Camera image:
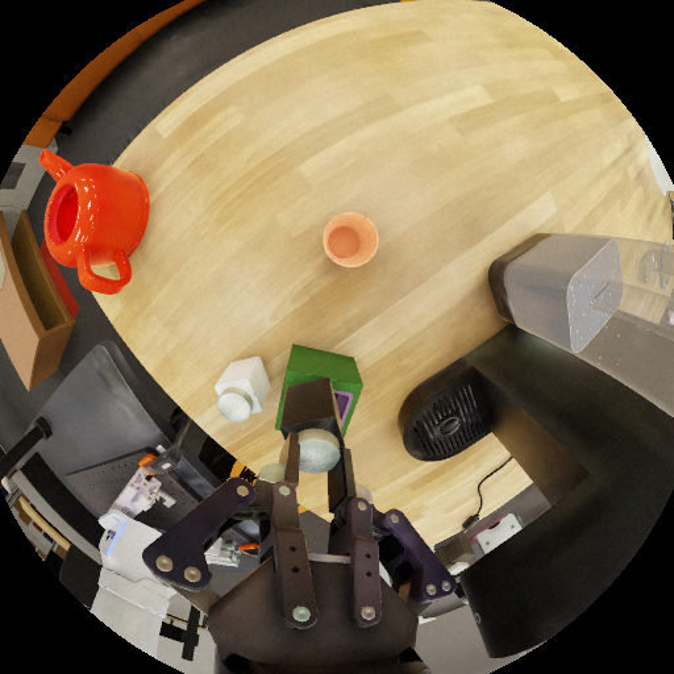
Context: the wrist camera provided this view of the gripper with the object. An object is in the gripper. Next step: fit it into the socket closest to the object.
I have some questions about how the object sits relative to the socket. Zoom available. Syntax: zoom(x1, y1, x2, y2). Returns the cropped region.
zoom(220, 300, 390, 470)
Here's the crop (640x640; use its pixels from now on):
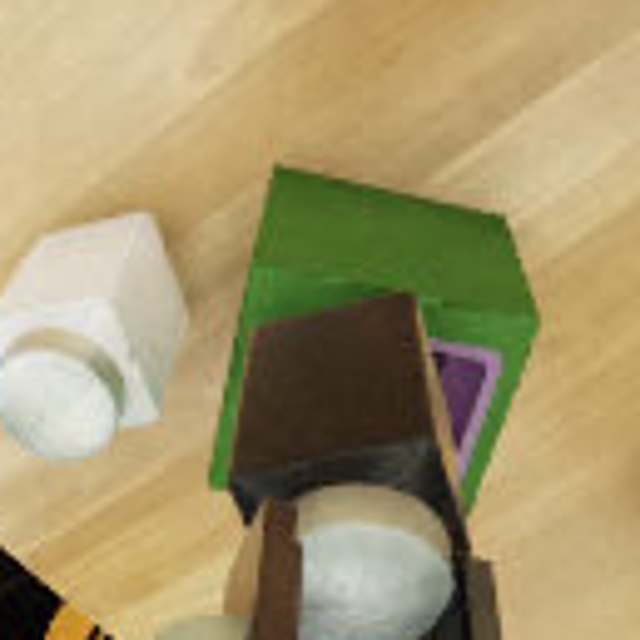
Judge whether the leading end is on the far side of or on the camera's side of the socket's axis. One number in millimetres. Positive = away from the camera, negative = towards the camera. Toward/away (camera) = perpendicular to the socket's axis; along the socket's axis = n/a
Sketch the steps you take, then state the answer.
Leading end at [351, 374], socket at [379, 418]
Gap along the axis ≈ 5.1 mm
Pushed straight in, it lands at [351, 361]
Its miss has a component of 56.8 px towards the camera
Scale that way ≈ 3.72 px/mm
Offset = 56.8 / 3.72 = 15.3 mm
Final answer: -15.3
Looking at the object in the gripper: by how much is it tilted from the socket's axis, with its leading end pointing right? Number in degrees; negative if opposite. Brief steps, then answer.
Leading end at [351, 374]
50 mm back along its center line: [355, 532]
If it were straight, that would be at [350, 530]
The difference has a component of 5.0 px right
At about 5.92 px/mm, that's 5.0 / 5.92 = 0.8 mm
Its back end leans asin(0.8 / 50) = 1° that way, so its leading end points left
Final answer: -1
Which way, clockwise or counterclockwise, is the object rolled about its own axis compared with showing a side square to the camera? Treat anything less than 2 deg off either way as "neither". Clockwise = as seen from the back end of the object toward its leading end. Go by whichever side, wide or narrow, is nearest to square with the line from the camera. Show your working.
Across its leading end, its midline runs from [271, 391] to [432, 355]
Square to the camera, that would run from [267, 374] to [434, 372]
So it's rolled about 14° counterclockwise
Final answer: Counterclockwise
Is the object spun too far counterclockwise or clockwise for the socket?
Counterclockwise
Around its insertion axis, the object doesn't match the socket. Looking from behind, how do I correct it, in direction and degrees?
Clockwise by 28°
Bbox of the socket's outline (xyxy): [275, 325, 490, 498]
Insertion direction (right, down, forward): [-0.08, -0.32, 0.94]
